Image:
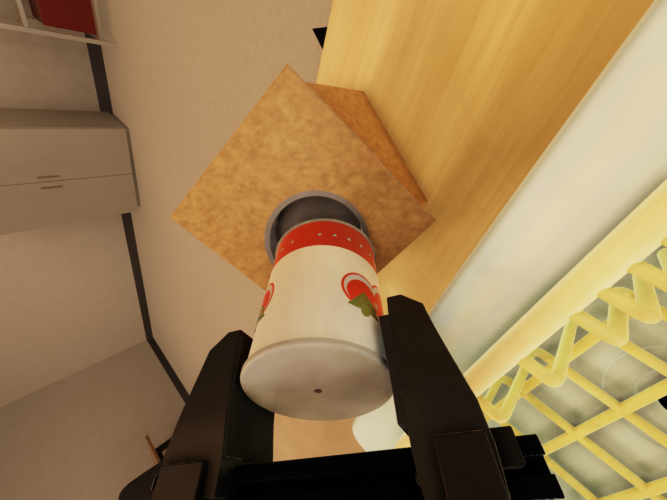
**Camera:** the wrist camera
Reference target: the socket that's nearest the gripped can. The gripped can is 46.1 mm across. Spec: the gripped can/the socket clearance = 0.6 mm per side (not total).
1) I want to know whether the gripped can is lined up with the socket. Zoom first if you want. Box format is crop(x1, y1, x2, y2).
crop(160, 160, 480, 480)
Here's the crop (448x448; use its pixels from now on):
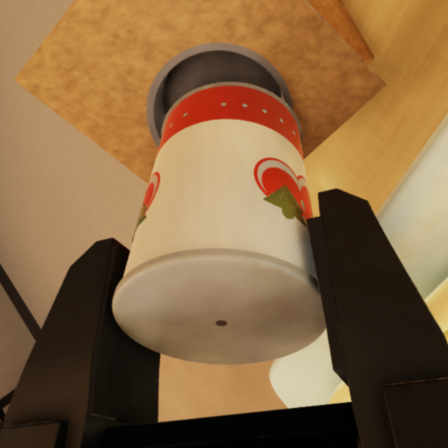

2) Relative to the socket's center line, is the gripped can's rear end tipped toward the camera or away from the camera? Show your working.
If it were straight, the gripped can would be seen about 23° from end-on
It's seen about 40° from end-on
Its rear end leans 40 - 23 = 17° away from the camera, so its leading end points toward the camera
Answer: Away

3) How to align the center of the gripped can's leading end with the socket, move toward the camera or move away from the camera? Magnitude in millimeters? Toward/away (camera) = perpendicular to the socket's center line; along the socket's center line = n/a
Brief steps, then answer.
Leading end at (231, 141), socket at (219, 116)
Gap along the axis ≈ 13.7 mm
Pushed straight in, it lands at (232, 126)
Its miss has a component of 8.5 px away from the camera
Scale that way ≈ 2.6 px/mm
Offset = 8.5 / 2.6 = 3.3 mm
Answer: Toward, 3.3 mm

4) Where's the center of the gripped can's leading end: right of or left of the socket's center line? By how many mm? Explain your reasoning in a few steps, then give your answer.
Leading end at (231, 141), socket at (219, 116)
Gap along the axis ≈ 13.7 mm
Pushed straight in, it lands at (232, 126)
Its miss has a component of 14.0 px right
Scale that way ≈ 2.78 px/mm
Offset = 14.0 / 2.78 = 5.0 mm
Answer: Right, 5.0 mm

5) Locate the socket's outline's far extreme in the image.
(213, 174)

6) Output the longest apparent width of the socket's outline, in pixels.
132 px

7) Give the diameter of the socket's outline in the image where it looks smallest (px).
123 px

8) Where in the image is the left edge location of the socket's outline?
(153, 109)

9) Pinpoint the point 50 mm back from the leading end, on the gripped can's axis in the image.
(223, 281)
